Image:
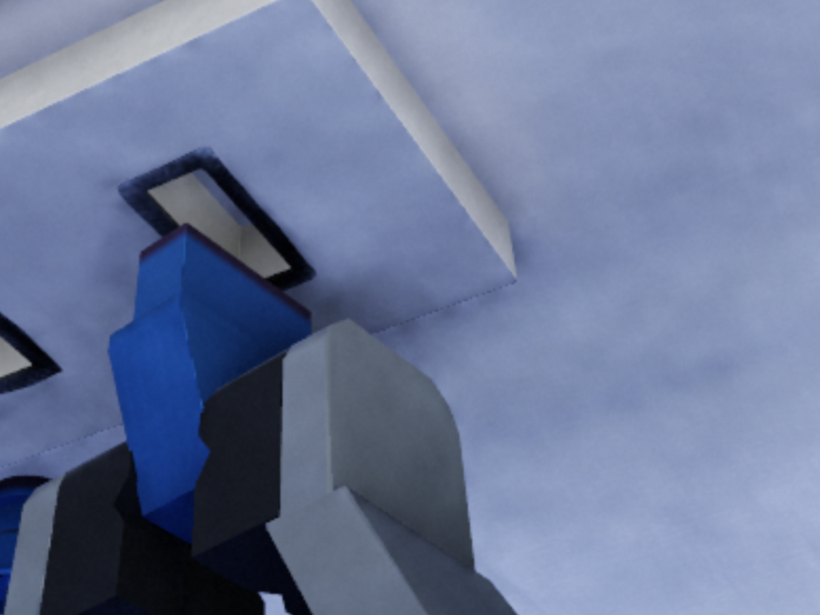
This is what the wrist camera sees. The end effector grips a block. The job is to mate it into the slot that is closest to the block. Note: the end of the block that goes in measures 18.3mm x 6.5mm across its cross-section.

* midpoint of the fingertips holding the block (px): (236, 423)
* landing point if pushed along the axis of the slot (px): (231, 195)
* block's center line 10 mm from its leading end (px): (224, 363)
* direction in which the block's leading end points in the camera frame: [-0.01, -0.63, 0.78]
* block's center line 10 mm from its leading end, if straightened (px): (223, 364)
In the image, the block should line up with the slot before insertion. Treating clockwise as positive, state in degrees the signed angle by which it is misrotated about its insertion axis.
-11°
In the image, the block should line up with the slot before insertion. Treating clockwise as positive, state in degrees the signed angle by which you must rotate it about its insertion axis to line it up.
+11°
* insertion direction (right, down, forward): [0.00, -0.64, 0.77]
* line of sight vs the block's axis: 49°
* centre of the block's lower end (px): (227, 283)
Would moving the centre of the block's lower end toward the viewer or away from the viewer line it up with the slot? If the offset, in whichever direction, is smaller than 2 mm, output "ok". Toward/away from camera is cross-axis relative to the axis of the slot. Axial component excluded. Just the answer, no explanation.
away
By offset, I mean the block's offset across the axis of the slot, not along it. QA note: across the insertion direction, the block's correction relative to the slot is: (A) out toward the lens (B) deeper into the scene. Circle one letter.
B
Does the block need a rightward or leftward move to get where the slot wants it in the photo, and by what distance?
Leftward, 0.9 mm
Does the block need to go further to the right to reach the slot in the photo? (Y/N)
N
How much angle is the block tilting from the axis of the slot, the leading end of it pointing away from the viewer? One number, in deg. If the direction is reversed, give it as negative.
+1
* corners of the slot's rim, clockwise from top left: (142, 192), (202, 167), (295, 271), (238, 293)
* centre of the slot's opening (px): (221, 233)
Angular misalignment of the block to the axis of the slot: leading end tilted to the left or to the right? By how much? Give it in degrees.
left, 1°
